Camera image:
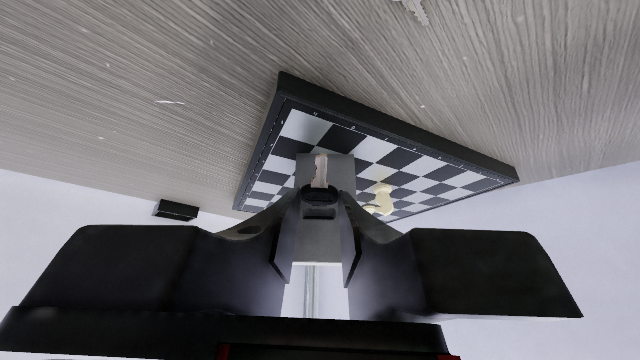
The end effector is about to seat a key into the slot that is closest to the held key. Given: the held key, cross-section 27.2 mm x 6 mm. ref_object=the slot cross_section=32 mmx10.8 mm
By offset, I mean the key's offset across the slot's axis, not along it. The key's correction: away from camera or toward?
Away from the camera.

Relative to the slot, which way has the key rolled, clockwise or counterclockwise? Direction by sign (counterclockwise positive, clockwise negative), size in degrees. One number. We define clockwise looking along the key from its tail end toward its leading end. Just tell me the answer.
-2

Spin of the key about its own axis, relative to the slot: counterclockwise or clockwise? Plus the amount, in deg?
Clockwise, 2°

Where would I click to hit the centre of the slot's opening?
[318, 213]

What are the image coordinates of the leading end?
[319, 202]

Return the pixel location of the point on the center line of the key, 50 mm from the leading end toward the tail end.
[319, 169]

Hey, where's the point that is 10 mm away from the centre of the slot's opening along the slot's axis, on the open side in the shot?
[318, 210]

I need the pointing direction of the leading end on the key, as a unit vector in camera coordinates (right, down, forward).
[-0.01, 0.46, 0.89]

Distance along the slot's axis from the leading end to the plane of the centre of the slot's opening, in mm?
Hard to tell at this size: probably 30 to 50 mm. A closer look would settle it.

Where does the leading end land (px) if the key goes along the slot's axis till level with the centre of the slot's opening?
[318, 215]

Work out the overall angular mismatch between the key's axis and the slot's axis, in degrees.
1°
